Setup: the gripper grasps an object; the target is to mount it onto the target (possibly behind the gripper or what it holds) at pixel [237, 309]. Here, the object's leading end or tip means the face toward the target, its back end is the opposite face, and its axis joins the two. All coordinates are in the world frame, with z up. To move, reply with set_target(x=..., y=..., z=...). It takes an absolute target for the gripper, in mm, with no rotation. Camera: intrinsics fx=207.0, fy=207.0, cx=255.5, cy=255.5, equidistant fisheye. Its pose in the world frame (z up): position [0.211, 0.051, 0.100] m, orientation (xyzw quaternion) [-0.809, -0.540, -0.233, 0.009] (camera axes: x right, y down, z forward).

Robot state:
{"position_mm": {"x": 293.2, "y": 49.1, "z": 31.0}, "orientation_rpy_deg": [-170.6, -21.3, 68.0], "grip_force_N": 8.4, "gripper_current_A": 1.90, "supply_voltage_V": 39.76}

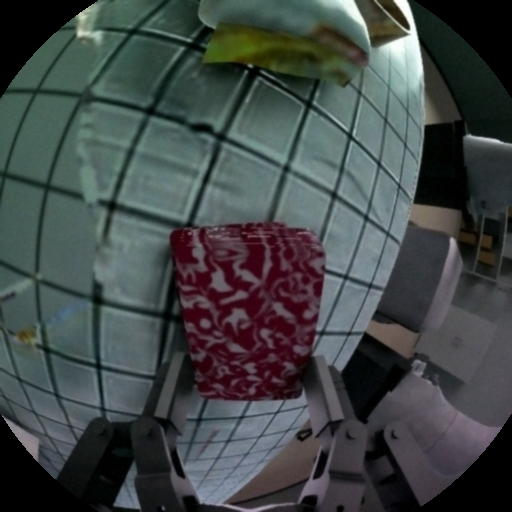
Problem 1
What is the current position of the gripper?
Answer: {"x": 293.2, "y": 49.1, "z": 31.0}

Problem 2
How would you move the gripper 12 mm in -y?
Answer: set_target(x=293.2, y=37.1, z=31.0)

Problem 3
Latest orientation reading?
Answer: [-170.6, -21.3, 68.0]
